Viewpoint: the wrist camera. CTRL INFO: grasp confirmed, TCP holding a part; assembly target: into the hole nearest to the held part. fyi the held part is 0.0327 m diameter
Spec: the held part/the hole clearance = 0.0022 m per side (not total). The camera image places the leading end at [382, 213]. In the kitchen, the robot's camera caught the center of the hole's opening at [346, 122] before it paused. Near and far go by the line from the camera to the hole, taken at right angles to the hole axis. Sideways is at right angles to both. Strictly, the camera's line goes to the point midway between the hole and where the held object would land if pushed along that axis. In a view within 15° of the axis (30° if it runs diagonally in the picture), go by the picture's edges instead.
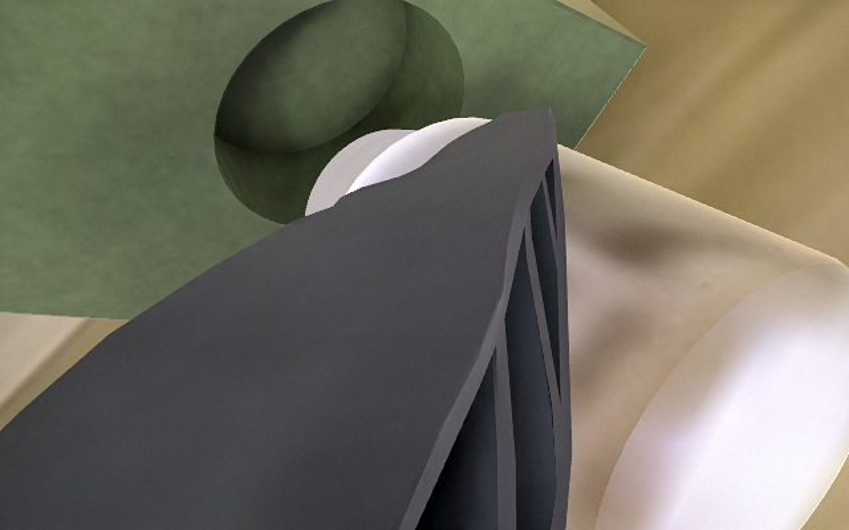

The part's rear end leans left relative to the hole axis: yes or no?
No
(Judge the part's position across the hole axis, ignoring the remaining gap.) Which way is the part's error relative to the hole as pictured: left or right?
Left
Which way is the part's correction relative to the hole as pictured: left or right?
Right
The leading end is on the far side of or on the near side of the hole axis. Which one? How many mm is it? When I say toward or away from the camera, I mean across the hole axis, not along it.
Far side, 1.2 mm
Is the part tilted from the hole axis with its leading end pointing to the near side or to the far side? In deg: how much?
Far side, 11.8°
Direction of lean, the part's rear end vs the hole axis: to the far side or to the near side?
Near side
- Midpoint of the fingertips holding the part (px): [577, 240]
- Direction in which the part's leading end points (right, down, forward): [-0.54, -0.39, 0.75]
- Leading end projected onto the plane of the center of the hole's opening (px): [333, 140]
